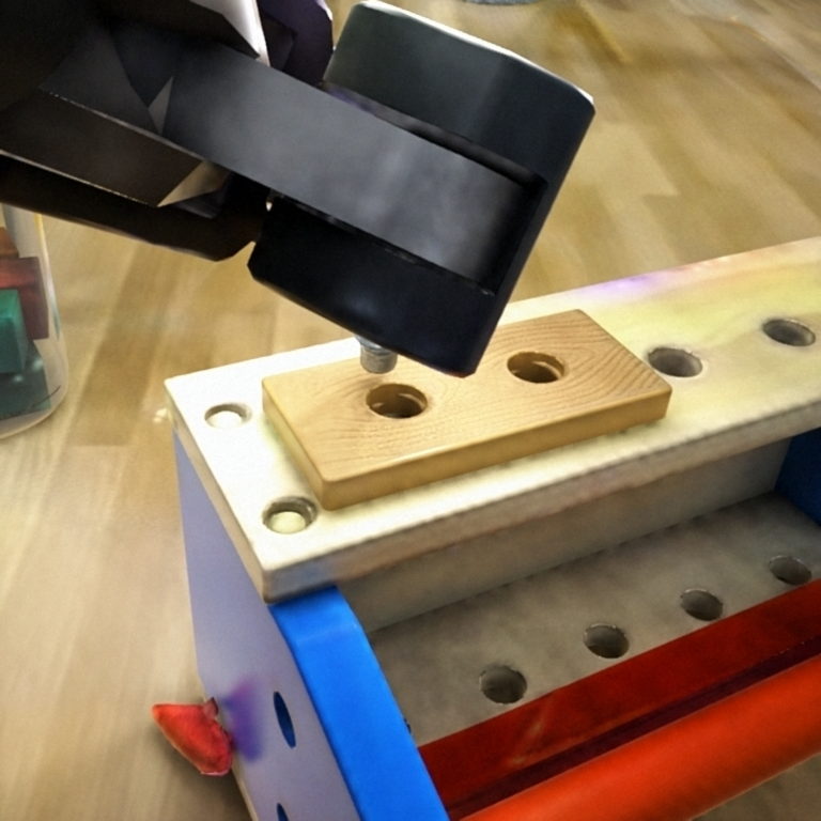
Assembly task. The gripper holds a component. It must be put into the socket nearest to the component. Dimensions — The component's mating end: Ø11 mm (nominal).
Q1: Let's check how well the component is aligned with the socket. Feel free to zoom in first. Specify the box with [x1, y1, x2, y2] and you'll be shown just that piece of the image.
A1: [280, 310, 430, 460]
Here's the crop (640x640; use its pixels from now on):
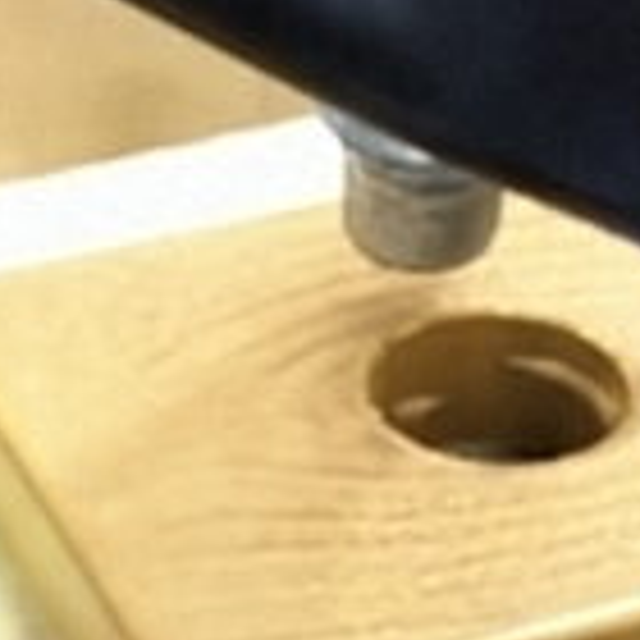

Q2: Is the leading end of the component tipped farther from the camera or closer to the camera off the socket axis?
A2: Farther

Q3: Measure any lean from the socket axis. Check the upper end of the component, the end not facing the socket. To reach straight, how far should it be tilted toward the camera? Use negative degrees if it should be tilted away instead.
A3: -6°

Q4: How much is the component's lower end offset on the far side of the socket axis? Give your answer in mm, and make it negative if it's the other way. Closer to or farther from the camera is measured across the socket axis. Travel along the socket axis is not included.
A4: 7

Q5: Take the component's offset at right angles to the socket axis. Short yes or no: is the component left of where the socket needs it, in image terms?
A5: Yes

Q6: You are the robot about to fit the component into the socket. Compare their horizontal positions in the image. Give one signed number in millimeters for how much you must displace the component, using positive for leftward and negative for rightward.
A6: -5 mm

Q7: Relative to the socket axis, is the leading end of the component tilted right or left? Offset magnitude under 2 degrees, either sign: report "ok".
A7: ok
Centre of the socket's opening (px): (500,384)
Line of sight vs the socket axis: 54 degrees
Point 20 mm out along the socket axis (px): (520,54)
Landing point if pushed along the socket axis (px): (417,303)
